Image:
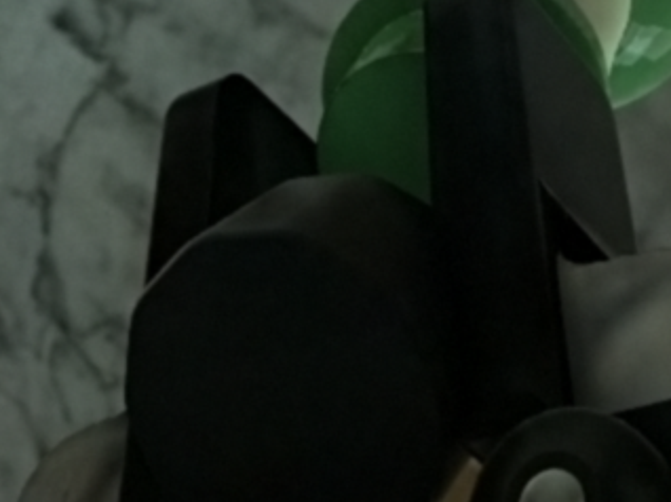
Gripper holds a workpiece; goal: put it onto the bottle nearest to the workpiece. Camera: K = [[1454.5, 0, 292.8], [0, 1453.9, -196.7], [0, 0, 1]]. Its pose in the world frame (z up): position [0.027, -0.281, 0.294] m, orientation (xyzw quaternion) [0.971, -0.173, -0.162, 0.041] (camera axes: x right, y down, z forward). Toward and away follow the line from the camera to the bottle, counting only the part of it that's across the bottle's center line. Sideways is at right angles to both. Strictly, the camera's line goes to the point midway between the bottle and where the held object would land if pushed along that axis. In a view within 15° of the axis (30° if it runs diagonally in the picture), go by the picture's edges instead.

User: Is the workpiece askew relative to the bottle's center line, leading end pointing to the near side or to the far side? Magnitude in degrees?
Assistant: Far side, 1.5 degrees
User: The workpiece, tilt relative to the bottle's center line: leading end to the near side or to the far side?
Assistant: Far side
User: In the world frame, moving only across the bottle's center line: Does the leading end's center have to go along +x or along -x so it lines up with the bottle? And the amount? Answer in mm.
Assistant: +x, 1 mm
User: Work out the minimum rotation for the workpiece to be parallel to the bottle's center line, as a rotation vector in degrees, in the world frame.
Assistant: [7, 4, 0]
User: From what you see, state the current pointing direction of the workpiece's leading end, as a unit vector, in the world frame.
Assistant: [0.08, -0.13, -0.99]
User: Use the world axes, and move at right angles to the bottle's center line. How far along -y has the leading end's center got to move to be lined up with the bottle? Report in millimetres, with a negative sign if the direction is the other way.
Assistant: -3
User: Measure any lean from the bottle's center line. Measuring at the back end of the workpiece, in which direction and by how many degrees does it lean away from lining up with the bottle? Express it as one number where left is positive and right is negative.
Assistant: +8.4°
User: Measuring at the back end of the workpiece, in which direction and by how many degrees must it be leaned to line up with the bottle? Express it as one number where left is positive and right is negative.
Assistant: -8.4°
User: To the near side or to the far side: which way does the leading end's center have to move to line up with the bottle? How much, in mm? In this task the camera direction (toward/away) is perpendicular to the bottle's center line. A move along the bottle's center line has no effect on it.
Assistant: Near side, 3 mm
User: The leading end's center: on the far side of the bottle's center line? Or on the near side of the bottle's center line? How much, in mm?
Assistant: Far side, 3 mm
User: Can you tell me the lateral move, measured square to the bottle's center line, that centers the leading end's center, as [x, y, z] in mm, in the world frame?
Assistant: [1.3, 3.2, 0.0]
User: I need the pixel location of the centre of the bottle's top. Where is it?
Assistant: (426, 164)
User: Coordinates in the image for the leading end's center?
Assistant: (359, 324)
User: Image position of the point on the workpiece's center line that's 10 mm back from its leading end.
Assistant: (302, 380)
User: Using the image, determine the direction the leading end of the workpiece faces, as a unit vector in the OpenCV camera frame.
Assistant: [0.41, -0.04, 0.91]
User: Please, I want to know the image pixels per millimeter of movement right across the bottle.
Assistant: 11.9
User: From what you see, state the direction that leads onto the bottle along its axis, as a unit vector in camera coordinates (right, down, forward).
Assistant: [0.30, -0.14, 0.94]
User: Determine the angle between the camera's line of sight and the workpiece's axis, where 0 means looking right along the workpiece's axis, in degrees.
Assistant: 30.7 degrees
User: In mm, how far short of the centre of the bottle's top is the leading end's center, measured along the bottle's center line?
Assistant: 22 mm
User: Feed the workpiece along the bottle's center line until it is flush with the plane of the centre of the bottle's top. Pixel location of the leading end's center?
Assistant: (425, 202)
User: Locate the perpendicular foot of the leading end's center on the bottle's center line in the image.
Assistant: (360, 279)
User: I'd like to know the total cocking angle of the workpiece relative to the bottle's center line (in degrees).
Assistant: 8.5 degrees
